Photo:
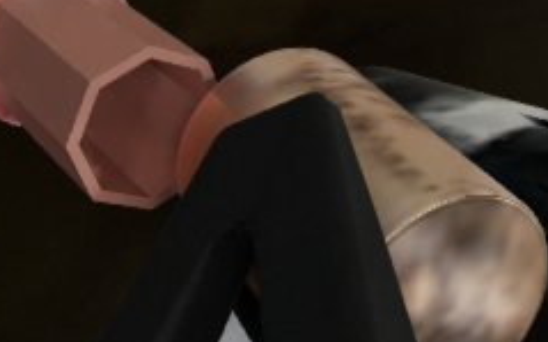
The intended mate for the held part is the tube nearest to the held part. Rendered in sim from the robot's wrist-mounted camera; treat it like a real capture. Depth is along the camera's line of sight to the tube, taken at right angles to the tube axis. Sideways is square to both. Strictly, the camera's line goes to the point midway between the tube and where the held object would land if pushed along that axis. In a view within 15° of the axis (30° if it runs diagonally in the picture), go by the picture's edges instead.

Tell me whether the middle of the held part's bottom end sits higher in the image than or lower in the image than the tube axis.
higher

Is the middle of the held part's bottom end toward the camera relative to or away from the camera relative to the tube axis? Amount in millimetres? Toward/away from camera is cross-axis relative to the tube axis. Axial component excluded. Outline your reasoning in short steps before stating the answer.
Leading end at (275, 145), tube at (151, 129)
Gap along the axis ≈ 6.7 mm
Pushed straight on, it lands at (247, 125)
Its miss has a component of 73.4 px away from the camera
Scale that way ≈ 6.74 px/mm
Offset = 73.4 / 6.74 = 10.9 mm
Answer: 10.9 mm away

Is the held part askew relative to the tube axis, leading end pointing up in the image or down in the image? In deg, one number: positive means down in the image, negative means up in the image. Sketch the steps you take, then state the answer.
Leading end at (275, 145)
30 mm back along its center line: (413, 281)
If it were straight, that would be at (428, 258)
The difference has a component of 27.3 px down in the image
At about 10.1 px/mm, that's 27.3 / 10.1 = 2.7 mm
Its back end leans asin(2.7 / 30) = 5° that way, so its leading end points up in the image
Answer: -5

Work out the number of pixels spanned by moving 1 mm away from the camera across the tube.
7.1

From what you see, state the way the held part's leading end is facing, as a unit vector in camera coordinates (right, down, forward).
[-0.50, -0.36, 0.79]

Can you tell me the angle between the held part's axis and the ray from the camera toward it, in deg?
40

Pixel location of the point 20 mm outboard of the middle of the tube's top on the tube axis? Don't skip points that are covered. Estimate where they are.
(233, 198)

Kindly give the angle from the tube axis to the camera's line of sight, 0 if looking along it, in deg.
34
